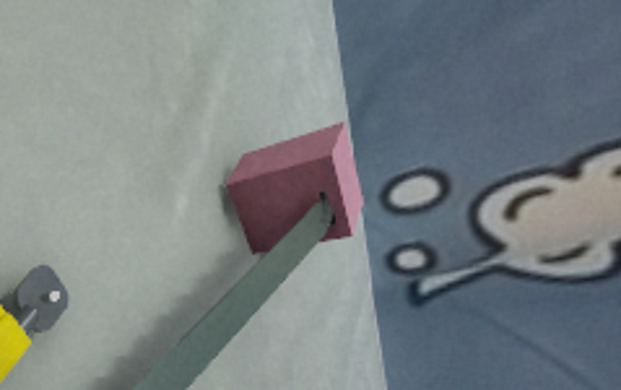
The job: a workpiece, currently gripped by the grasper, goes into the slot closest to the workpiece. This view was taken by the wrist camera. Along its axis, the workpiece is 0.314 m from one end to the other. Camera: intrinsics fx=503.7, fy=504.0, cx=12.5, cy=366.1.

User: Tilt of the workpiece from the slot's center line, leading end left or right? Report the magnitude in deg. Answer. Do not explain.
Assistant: 11 degrees right

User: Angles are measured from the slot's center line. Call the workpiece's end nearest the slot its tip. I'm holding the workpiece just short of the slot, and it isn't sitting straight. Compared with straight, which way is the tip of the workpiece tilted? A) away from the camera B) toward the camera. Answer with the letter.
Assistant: A

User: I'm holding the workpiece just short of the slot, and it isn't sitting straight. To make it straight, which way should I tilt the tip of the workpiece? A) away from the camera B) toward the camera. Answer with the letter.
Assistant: B

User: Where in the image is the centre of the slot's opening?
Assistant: (328, 208)

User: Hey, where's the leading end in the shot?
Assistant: (327, 213)

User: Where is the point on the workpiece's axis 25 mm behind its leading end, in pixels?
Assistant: (297, 244)

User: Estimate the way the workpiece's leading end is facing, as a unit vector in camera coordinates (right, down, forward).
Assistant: [0.68, -0.55, 0.49]

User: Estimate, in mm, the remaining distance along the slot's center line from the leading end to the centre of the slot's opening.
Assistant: 2.7 mm

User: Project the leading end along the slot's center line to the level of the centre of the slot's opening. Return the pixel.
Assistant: (328, 208)

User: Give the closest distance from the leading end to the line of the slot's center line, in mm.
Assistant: 0.1
